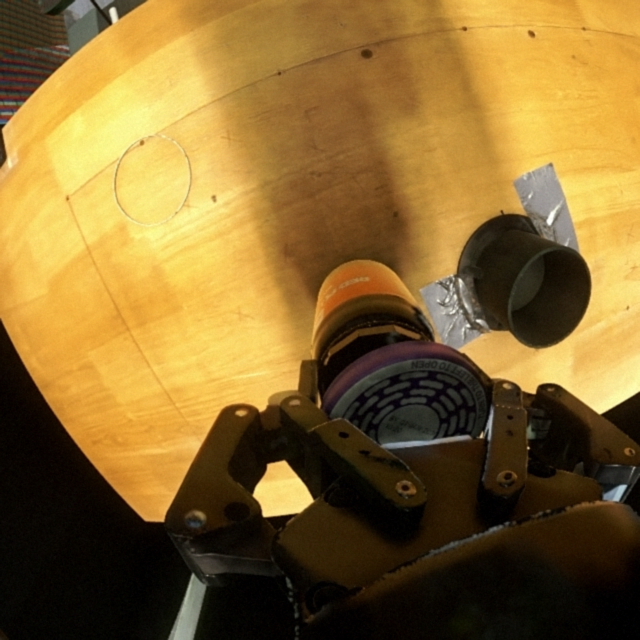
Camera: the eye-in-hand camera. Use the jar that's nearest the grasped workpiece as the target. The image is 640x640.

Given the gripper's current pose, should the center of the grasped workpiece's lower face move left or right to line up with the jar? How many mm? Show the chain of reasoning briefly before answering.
Leading end at [404, 417], jar at [382, 390]
Gap along the axis ≈ 26.9 mm
Pushed straight on, it lands at [394, 380]
Its miss has a component of 13.4 px right
Scale that way ≈ 2.17 px/mm
Offset = 13.4 / 2.17 = 6.2 mm
=> Left, 6.2 mm

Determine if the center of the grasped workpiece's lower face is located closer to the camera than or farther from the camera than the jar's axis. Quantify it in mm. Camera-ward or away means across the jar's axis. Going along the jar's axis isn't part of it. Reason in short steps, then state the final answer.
Leading end at [404, 417], jar at [382, 390]
Gap along the axis ≈ 26.9 mm
Pushed straight on, it lands at [394, 380]
Its miss has a component of 6.3 px closer to the camera
Scale that way ≈ 1.77 px/mm
Offset = 6.3 / 1.77 = 3.6 mm
=> Closer, 3.6 mm

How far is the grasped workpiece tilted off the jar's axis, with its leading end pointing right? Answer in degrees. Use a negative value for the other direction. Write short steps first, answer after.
Leading end at [404, 417]
10 mm back along its center line: [410, 434]
If it were straight, that would be at [408, 434]
The difference has a component of 1.6 px right
At about 2.73 px/mm, that's 1.6 / 2.73 = 0.6 mm
Its back end leans asin(0.6 / 10) = 3° that way, so its leading end points left
=> -3

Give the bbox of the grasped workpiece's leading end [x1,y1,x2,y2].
[318, 339, 482, 474]

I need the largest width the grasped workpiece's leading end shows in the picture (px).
170 px

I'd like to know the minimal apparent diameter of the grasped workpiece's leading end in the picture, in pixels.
127 px

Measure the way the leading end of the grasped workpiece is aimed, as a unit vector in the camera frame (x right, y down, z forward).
[-0.01, -0.37, 0.93]
